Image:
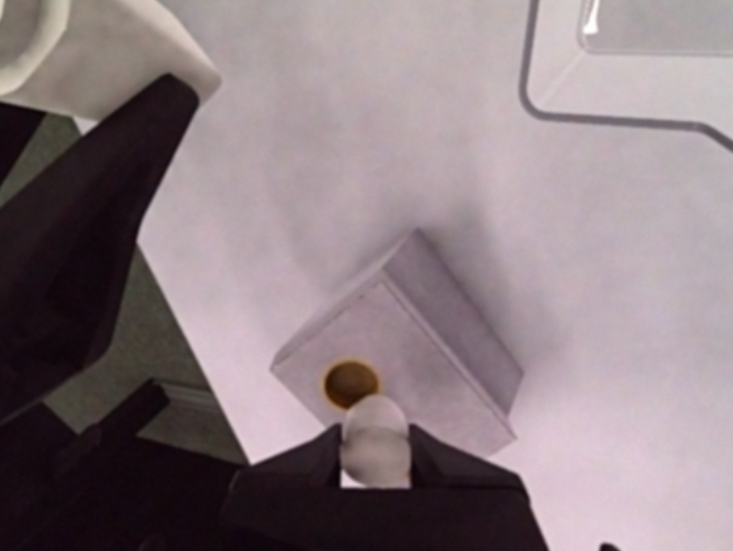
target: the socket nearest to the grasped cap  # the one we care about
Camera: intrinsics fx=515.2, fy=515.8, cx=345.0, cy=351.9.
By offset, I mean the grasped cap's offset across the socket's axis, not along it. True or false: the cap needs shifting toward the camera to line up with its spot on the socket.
True
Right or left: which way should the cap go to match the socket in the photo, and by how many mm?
Left, 11.1 mm
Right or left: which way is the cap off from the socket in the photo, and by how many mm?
Right, 11.1 mm
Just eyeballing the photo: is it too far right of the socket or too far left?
It's too far right.
